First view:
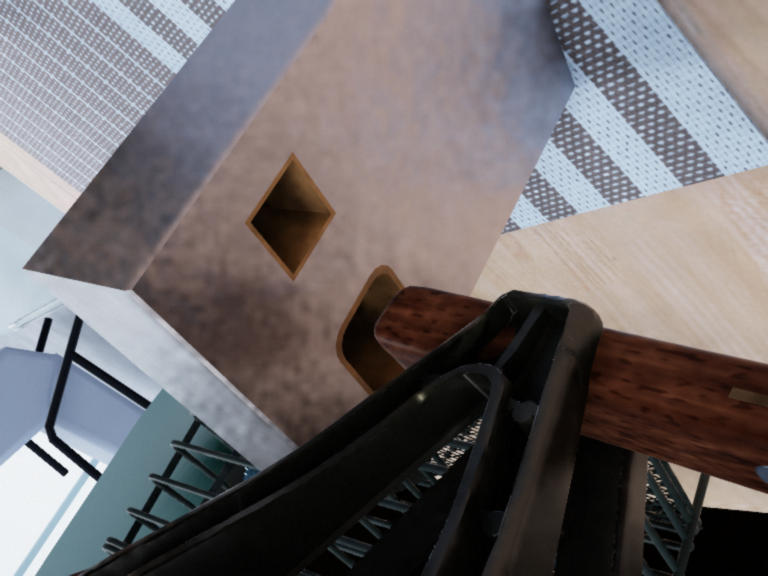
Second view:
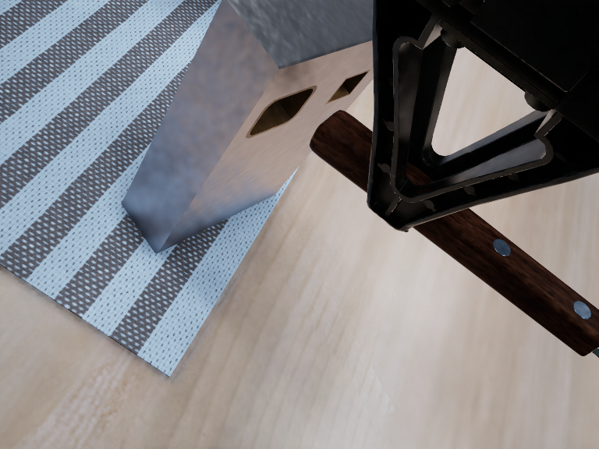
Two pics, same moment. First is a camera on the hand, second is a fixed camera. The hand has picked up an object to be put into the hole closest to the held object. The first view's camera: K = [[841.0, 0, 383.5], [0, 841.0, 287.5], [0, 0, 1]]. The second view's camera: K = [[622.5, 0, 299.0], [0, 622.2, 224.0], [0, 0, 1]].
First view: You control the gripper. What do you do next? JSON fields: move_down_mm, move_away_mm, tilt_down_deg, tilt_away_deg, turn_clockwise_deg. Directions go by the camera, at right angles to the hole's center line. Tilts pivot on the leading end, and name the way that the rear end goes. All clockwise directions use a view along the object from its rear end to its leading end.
{"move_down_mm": 1.8, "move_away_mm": 8.2, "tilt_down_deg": -3, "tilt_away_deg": 15, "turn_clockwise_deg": 1}
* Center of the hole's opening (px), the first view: [385, 338]
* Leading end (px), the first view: [408, 331]
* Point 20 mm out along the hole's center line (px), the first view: [485, 359]
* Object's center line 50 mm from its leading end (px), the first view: [691, 410]
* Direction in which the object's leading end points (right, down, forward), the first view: [-0.61, -0.13, 0.78]
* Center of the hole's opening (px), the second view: [281, 112]
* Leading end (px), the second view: [323, 126]
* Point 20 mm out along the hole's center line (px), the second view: [321, 164]
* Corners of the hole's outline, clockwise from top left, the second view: [270, 102], [317, 86], [291, 120], [245, 138]
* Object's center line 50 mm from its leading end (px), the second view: [456, 229]
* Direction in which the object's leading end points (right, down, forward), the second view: [-0.77, -0.62, 0.13]
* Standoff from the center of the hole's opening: 10 mm
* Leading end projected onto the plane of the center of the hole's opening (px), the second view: [303, 100]
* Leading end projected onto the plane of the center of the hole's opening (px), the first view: [358, 322]
